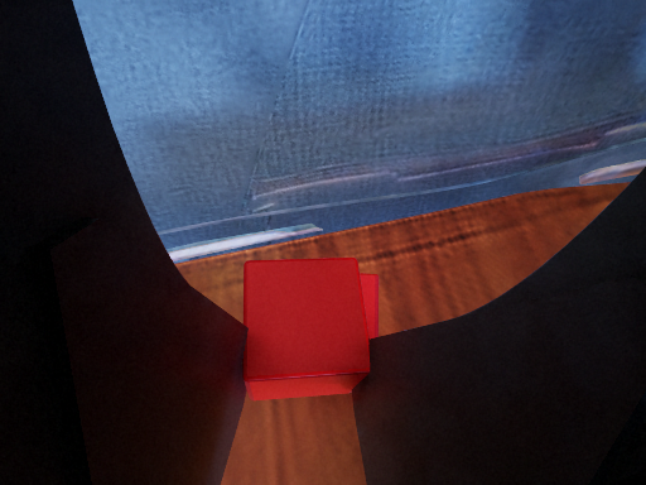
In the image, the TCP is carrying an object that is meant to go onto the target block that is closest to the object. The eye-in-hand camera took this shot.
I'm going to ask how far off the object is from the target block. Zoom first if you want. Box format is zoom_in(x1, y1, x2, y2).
zoom_in(50, 95, 440, 485)
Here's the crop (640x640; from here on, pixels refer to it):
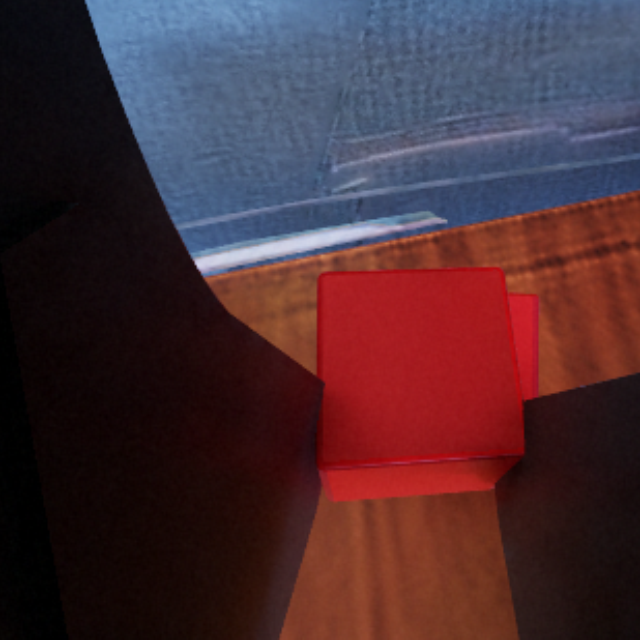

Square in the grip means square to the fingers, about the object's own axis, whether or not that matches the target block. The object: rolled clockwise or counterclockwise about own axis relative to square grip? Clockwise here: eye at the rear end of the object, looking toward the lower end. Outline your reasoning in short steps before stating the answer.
Across its lower end, its midline runs from (326, 416) to (486, 406)
Square in the fingers, that would run from (327, 404) to (486, 418)
So it's rolled about 9° counterclockwise
Final answer: Counterclockwise

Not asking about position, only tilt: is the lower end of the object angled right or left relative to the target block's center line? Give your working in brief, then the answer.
Lower end at (407, 411)
20 mm back along its center line: (414, 377)
If it were straight, that would be at (393, 370)
The difference has a component of 19.9 px right
At about 6.36 px/mm, that's 19.9 / 6.36 = 3.1 mm
Its rear end leans asin(3.1 / 20) = 9° that way, so its lower end points left
Final answer: Left

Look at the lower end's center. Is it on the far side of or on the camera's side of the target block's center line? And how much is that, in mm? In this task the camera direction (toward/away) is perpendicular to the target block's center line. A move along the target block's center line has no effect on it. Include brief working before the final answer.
Lower end at (407, 411), target block at (471, 349)
Gap along the axis ≈ 14.1 mm
Pushed straight on, it lands at (415, 433)
Its miss has a component of 72.3 px towards the camera
Scale that way ≈ 4.59 px/mm
Offset = 72.3 / 4.59 = 15.8 mm
Final answer: Camera's side, 15.8 mm

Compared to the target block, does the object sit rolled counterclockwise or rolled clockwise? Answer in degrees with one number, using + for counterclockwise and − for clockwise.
10

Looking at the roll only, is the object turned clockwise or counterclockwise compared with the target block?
Counterclockwise

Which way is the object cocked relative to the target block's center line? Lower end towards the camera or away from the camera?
Away

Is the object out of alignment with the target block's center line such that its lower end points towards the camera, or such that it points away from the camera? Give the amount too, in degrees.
Away, 5 degrees

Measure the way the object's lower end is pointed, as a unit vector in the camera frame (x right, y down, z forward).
[-0.11, 0.49, 0.86]

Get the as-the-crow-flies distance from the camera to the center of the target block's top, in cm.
14.3 cm
